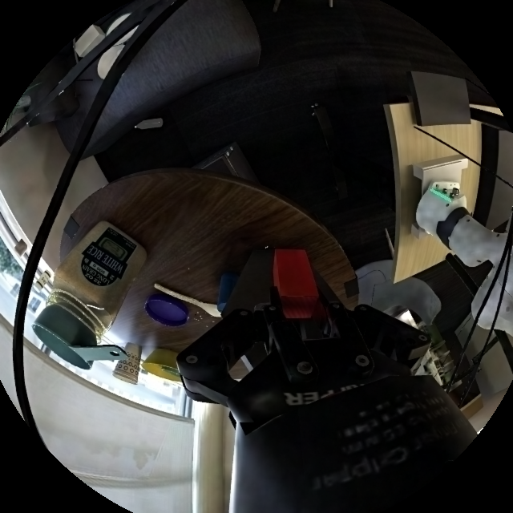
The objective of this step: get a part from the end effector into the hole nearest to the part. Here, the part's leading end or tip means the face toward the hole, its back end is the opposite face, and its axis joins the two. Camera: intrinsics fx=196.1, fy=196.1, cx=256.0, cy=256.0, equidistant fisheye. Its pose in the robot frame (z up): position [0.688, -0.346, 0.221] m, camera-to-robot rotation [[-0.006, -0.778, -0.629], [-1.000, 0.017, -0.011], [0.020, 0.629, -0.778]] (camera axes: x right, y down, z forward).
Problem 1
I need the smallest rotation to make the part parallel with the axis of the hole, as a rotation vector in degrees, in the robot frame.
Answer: [0, -1, 2]

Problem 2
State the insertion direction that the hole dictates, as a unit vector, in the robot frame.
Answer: [-1.00, 0.00, 0.00]

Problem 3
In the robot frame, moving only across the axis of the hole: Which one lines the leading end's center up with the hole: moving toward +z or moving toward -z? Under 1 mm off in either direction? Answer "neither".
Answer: +z

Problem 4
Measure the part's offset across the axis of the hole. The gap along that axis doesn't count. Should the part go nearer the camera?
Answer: Yes

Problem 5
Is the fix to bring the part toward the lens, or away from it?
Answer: Toward the lens, 5 mm.

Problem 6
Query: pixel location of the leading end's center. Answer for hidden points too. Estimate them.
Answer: [290, 292]

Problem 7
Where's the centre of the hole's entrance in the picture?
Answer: [286, 313]

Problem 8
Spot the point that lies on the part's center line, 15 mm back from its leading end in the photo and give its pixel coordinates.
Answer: [292, 281]

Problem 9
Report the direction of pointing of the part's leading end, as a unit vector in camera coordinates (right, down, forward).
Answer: [-0.02, 0.79, 0.61]

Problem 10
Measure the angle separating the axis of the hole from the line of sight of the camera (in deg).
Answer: 35

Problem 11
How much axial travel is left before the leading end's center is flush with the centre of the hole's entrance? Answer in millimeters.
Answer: 27 mm

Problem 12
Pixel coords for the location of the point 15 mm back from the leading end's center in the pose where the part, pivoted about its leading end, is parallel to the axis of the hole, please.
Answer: [292, 281]

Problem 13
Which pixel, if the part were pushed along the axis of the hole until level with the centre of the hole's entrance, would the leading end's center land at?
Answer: [287, 309]
